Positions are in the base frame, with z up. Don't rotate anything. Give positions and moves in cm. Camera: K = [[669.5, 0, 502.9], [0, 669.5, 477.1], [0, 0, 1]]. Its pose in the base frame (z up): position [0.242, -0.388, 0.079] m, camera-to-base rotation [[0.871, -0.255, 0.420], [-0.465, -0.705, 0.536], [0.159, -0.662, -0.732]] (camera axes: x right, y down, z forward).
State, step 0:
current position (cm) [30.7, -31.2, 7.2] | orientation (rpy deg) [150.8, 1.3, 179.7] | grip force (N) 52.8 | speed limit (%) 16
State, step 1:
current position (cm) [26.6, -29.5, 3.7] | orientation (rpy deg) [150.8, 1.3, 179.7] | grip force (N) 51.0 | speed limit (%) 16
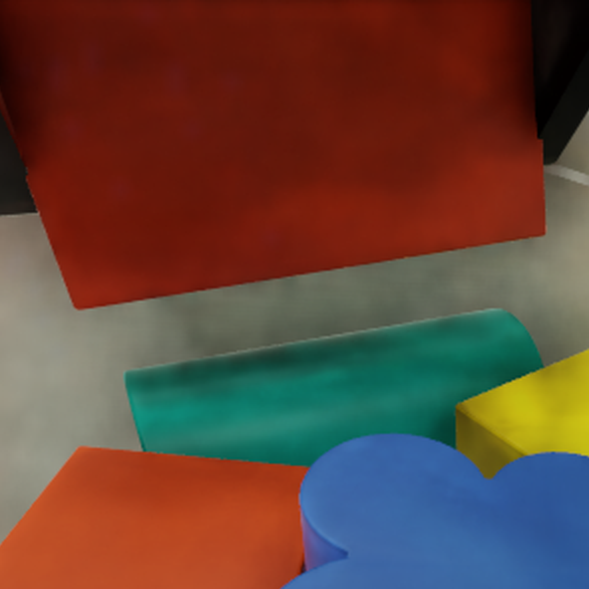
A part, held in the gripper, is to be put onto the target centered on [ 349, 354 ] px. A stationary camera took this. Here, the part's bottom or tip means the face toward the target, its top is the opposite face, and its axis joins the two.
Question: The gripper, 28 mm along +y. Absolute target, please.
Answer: [26.6, -26.7, 3.7]
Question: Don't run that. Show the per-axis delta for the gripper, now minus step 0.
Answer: [-4.1, 1.7, -3.5]
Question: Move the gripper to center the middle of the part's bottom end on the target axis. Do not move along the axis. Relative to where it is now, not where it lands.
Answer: [0.2, -0.9, 0.0]
